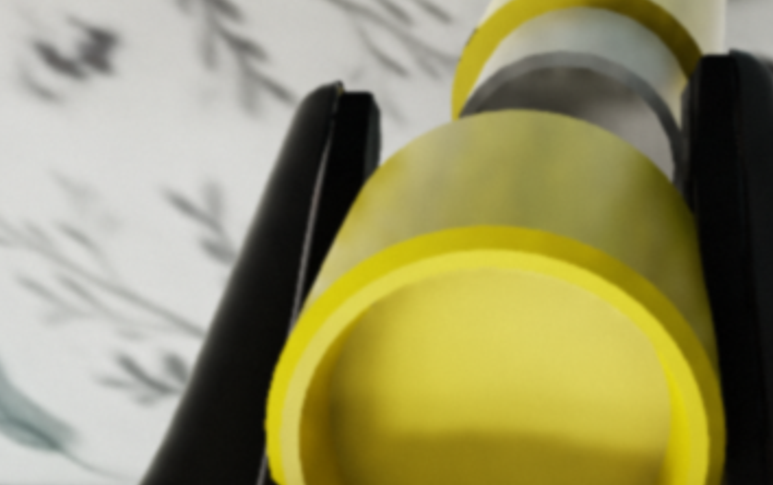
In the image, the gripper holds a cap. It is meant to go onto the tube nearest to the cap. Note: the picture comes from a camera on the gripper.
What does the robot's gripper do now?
Tilt the cap's back end 3 degrees left, pivoting on its leading end. Then slide it straight on.
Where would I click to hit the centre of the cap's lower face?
(521, 290)
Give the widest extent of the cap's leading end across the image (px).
378 px
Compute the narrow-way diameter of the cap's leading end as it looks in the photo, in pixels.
348 px
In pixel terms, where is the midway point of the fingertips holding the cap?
(527, 122)
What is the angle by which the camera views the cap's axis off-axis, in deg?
23 degrees
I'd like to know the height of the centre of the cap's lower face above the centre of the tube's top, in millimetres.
24.4 mm
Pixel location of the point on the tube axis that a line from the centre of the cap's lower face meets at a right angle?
(528, 290)
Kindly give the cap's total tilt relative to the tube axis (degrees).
4 degrees
